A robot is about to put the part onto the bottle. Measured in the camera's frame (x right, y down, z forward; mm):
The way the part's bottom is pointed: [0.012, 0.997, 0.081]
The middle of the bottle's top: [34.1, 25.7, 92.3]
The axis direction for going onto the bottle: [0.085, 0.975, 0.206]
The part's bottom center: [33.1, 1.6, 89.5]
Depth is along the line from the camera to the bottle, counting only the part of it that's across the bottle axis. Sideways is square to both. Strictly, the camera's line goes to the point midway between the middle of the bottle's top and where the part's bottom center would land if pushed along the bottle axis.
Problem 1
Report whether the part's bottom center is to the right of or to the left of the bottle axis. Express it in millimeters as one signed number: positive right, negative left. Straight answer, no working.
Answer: 0.1
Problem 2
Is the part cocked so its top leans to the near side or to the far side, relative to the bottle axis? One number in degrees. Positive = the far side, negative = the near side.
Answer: 8
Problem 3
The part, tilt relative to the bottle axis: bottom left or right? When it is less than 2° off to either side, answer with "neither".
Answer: neither
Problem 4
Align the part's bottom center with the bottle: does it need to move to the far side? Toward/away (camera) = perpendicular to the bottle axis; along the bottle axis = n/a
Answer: no
